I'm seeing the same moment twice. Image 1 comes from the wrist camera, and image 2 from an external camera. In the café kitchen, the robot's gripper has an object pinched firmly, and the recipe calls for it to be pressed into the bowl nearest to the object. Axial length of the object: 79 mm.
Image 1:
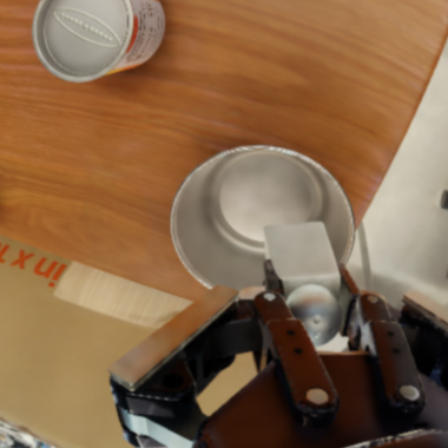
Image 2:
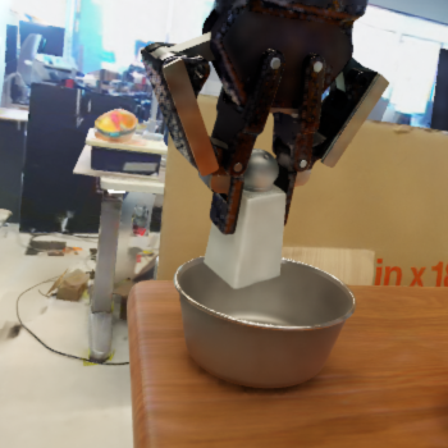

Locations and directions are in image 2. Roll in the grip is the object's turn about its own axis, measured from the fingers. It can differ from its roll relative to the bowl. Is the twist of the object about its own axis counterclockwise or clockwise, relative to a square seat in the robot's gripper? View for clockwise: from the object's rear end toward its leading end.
counterclockwise
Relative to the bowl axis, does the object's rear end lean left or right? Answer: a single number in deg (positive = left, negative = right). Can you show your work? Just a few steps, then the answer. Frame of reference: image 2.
Leading end at [241, 269]
50 mm back along its center line: [252, 196]
If it were straight, that would be at [253, 192]
The difference has a component of 0.1 px right
At about 1.68 px/mm, that's 0.1 / 1.68 = 0.1 mm
Its rear end leans asin(0.1 / 50) = 0° that way
Answer: 0
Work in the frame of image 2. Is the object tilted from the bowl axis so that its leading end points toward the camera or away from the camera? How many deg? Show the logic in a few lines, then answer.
If it were straight, the object would be seen about 70° from end-on
It's seen about 59° from end-on
Its rear end leans 70 - 59 = 11° toward the camera, so its leading end points away from the camera
Answer: away, 11°
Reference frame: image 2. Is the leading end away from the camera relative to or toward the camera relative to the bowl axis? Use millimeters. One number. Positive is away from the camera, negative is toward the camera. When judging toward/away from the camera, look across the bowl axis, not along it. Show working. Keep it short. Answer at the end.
Image 2: leading end at [241, 269], bowl at [266, 283]
Image 1: leading end at [294, 250], bowl at [261, 237]
Let g be the gap along the axis, d the offset away from image 2's camera, and s the offset to the right in image 2
s ≈ -17.3 mm
In image 2 it looks 6.1 mm out along the axis: 0.93 g + 0.37 d + 0.01 s = 6.1
In image 1 it looks 4.9 mm out along the axis: 0.53 g + 0.73 d - 0.43 s = 4.9
Solving: g = 11.4 mm, d = -11.8 mm
Answer: -11.8
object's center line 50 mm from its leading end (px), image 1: [307, 296]
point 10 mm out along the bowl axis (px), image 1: [259, 246]
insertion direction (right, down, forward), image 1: [0.19, -0.61, 0.77]
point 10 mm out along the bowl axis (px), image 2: [269, 269]
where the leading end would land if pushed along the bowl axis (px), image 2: [239, 286]
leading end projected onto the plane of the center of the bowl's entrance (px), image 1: [294, 240]
